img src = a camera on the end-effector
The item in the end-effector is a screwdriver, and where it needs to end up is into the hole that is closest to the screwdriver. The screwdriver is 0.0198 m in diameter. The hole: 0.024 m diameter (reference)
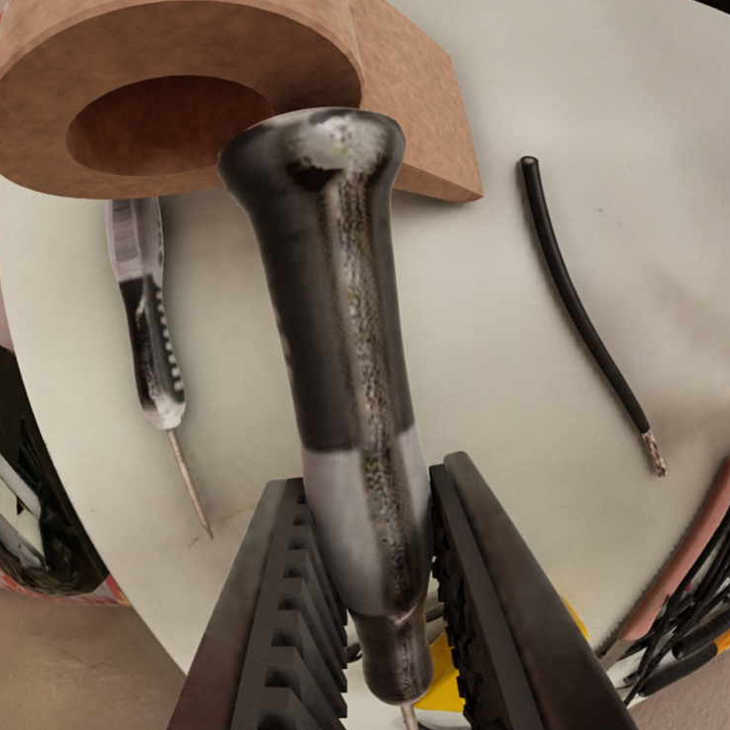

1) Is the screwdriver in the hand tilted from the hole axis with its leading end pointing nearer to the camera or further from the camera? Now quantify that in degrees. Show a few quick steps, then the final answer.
If it were straight, the screwdriver would be seen about 65° from end-on
It's seen about 71° from end-on
Its tail end leans 71 - 65 = 6° further from the camera, so its leading end points nearer to the camera
=> nearer, 6°
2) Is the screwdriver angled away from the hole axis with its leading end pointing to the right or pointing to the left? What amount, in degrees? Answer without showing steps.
left, 3°
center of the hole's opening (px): (170, 135)
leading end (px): (307, 134)
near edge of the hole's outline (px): (145, 79)
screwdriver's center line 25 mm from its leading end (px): (346, 361)
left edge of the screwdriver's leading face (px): (216, 148)
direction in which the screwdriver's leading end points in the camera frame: [-0.16, -0.96, -0.24]
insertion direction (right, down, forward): [-0.14, -0.98, -0.13]
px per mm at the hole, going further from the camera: 4.0
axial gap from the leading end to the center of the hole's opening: 3.6 mm
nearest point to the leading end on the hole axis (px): (171, 163)
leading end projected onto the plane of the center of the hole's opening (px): (303, 106)
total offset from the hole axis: 15.3 mm
